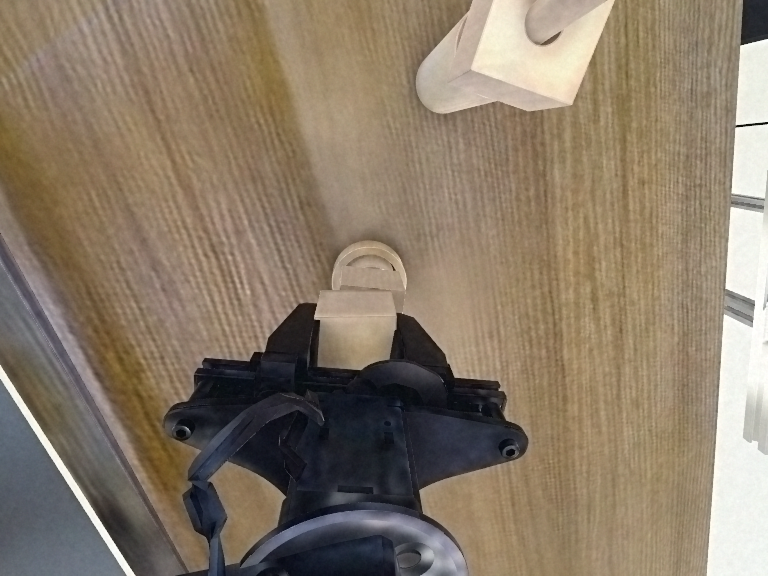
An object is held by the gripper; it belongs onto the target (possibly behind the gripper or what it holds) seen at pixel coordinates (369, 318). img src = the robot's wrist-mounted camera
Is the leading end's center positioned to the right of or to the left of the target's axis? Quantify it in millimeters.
left, 6.0 mm
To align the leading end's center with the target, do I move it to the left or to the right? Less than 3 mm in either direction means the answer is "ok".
right
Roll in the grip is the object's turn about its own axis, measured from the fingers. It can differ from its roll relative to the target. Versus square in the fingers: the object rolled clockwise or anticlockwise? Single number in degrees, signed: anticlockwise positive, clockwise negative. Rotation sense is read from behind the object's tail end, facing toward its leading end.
6
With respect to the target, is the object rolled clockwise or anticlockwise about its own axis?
anticlockwise
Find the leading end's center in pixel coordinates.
(356, 320)
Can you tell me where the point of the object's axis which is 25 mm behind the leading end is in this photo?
(356, 346)
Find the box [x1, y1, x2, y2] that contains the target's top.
[334, 284, 406, 349]
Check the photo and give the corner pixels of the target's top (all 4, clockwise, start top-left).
(339, 284), (406, 290), (397, 349), (334, 344)
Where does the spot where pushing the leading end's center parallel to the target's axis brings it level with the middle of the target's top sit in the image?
(356, 318)
